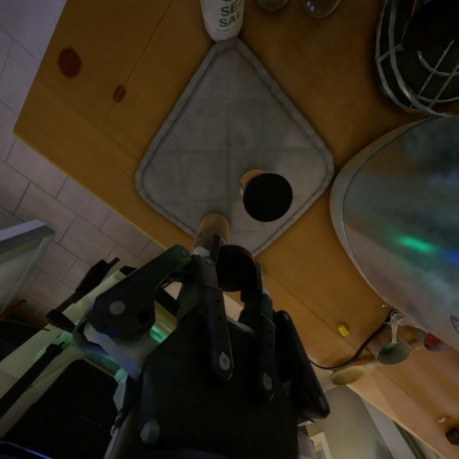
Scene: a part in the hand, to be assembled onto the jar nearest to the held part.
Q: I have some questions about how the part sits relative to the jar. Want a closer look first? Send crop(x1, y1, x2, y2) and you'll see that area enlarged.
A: crop(180, 200, 300, 320)
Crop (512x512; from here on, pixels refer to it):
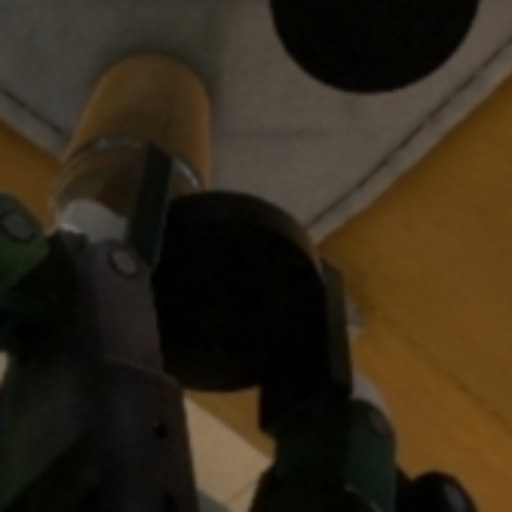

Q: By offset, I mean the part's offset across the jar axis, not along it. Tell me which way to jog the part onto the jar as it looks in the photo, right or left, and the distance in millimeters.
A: Left, 21.7 millimeters

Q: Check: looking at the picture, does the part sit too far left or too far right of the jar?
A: Too far right

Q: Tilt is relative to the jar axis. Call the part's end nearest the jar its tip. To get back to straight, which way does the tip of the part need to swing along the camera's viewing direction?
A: Away from the camera

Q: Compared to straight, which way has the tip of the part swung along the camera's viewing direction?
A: Toward the camera

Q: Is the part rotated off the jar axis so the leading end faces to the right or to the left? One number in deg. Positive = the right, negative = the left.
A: -2
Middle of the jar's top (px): [122, 235]
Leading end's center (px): [217, 279]
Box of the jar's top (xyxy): [46, 165, 199, 300]
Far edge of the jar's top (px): [117, 300]
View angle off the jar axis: 30°
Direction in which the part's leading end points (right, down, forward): [-0.02, -0.42, 0.91]
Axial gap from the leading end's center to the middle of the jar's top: 17.9 mm
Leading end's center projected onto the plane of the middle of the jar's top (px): [216, 236]
